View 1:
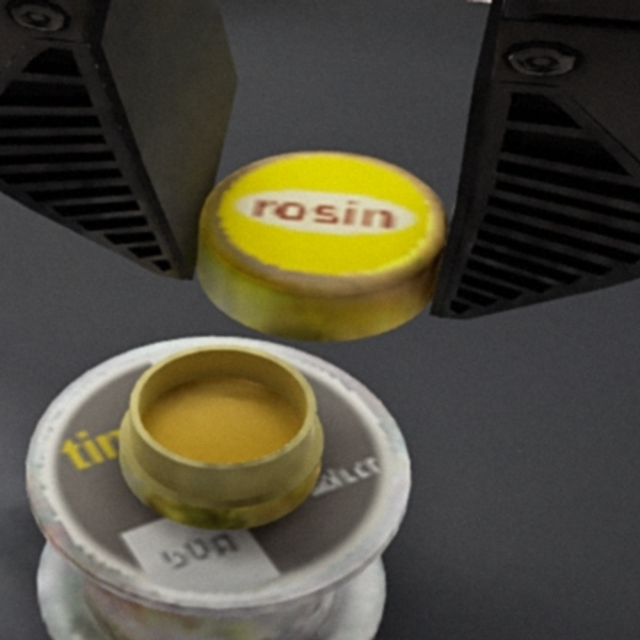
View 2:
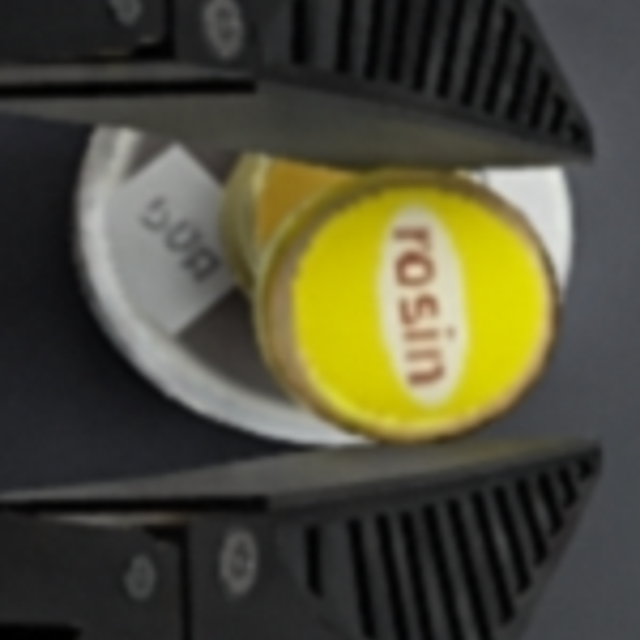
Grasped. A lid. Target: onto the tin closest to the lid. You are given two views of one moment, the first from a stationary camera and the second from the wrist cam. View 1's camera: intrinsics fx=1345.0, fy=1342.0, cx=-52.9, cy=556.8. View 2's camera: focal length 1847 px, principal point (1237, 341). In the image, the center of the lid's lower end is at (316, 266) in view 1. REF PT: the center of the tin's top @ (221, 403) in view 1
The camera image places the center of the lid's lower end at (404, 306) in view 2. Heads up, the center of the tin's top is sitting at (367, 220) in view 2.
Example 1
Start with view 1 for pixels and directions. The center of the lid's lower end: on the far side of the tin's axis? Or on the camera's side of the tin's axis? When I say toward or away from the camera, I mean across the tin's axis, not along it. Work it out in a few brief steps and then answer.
Leading end at (316, 266), tin at (221, 403)
Gap along the axis ≈ 27.4 mm
Pushed straight on, it lands at (298, 422)
Its miss has a component of 13.7 px towards the camera
Scale that way ≈ 4.77 px/mm
Offset = 13.7 / 4.77 = 2.9 mm
Answer: camera's side
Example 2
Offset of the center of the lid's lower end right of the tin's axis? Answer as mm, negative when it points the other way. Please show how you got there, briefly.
Leading end at (316, 266), tin at (221, 403)
Gap along the axis ≈ 27.4 mm
Pushed straight on, it lands at (298, 422)
Its miss has a component of 77.8 px right
Scale that way ≈ 7.09 px/mm
Offset = 77.8 / 7.09 = 11.0 mm
Answer: 11.0
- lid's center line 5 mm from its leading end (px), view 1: (320, 233)
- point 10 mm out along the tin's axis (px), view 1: (224, 351)
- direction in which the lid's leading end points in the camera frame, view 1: [0.10, 0.66, 0.74]
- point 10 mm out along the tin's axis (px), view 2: (382, 215)
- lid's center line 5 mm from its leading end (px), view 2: (414, 306)
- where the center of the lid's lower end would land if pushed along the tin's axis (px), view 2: (360, 312)
